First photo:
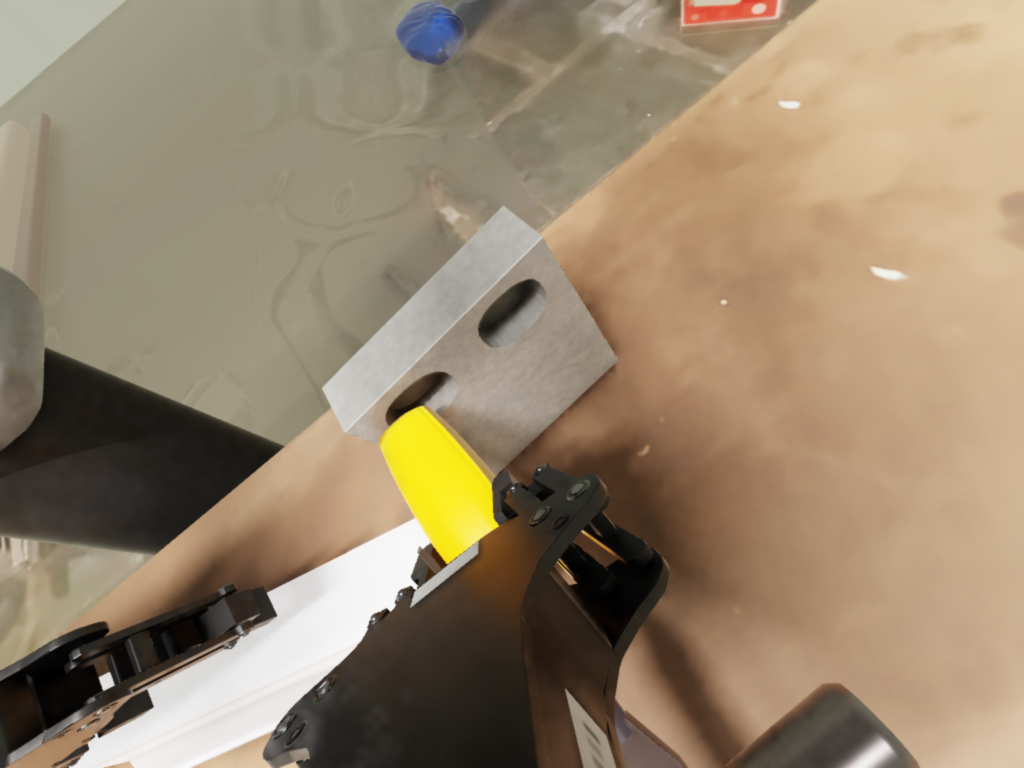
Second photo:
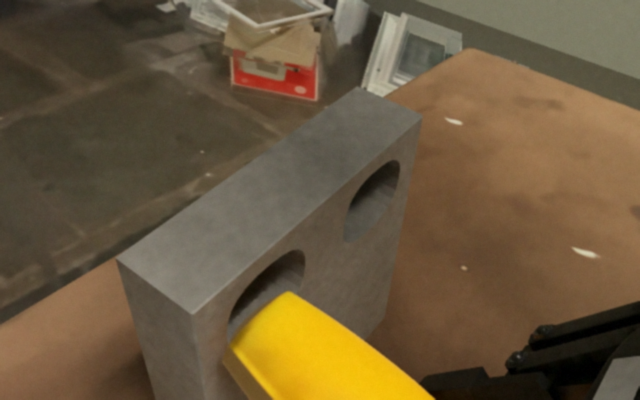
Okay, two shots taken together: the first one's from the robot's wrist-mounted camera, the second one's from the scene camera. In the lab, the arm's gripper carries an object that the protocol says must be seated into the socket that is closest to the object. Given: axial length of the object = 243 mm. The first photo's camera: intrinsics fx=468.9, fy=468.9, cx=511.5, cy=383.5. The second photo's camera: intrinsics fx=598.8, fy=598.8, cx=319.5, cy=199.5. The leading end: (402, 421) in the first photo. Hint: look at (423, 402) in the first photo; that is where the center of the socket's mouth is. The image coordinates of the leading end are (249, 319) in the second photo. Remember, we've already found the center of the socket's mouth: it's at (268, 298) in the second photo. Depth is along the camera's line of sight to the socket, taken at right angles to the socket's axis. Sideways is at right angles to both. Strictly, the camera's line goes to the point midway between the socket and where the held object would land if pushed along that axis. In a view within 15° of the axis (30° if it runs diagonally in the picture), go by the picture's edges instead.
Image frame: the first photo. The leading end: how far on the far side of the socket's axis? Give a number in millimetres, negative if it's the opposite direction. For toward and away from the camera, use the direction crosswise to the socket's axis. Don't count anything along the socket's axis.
0.0
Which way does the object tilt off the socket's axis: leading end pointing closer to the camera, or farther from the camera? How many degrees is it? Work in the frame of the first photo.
closer, 13 degrees
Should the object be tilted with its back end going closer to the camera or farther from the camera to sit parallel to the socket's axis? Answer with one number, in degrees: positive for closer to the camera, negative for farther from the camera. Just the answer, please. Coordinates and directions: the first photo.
13
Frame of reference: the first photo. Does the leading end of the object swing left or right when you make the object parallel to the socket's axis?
right
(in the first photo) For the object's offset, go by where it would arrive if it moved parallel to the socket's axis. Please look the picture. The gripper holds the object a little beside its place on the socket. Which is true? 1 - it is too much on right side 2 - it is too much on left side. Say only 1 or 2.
2
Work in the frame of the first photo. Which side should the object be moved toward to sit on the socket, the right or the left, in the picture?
right
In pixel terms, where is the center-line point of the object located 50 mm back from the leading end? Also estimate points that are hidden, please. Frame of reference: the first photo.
(474, 523)
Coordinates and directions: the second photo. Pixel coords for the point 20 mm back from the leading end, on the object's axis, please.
(306, 372)
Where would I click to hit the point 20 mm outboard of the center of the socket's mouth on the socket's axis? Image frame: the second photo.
(326, 337)
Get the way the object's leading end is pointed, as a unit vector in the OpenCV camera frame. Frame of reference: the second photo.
[-0.75, -0.61, 0.28]
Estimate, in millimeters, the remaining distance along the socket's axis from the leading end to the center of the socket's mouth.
2.6 mm
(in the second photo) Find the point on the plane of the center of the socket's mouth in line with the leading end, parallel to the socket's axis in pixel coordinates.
(242, 314)
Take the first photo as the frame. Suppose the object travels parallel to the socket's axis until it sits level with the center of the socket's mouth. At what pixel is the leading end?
(399, 417)
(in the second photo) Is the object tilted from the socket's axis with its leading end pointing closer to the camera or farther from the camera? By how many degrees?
closer, 11 degrees
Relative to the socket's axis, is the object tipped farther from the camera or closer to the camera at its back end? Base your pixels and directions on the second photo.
farther
